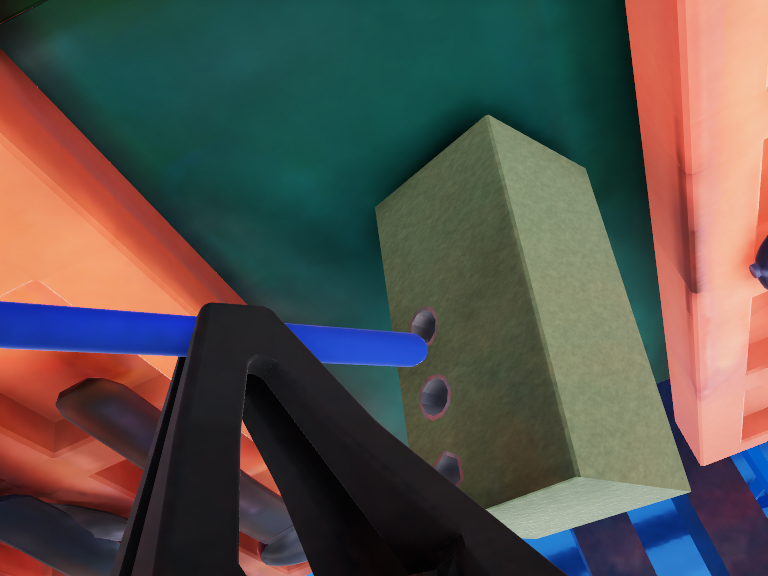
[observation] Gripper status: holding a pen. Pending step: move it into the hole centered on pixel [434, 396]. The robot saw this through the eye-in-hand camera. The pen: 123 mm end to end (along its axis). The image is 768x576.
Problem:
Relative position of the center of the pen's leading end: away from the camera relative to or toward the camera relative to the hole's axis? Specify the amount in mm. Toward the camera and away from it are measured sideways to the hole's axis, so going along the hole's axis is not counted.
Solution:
Toward, 5.6 mm
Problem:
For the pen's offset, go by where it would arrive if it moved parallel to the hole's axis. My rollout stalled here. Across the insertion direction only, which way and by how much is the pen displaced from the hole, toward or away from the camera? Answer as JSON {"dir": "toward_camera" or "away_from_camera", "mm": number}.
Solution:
{"dir": "toward_camera", "mm": 5.6}
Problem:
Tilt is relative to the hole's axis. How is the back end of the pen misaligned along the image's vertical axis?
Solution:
Tilted down
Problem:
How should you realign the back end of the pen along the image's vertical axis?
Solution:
Tilt it up
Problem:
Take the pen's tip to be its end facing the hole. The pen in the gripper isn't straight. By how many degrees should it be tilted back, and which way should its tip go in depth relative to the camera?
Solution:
3°, tip away from the camera
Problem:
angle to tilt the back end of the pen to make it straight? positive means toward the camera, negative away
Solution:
+3°
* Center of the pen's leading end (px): (420,350)
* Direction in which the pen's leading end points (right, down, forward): [0.82, 0.10, 0.56]
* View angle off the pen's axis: 53°
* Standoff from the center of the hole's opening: 12.5 mm
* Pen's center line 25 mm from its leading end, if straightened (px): (333,328)
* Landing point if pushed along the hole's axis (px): (458,360)
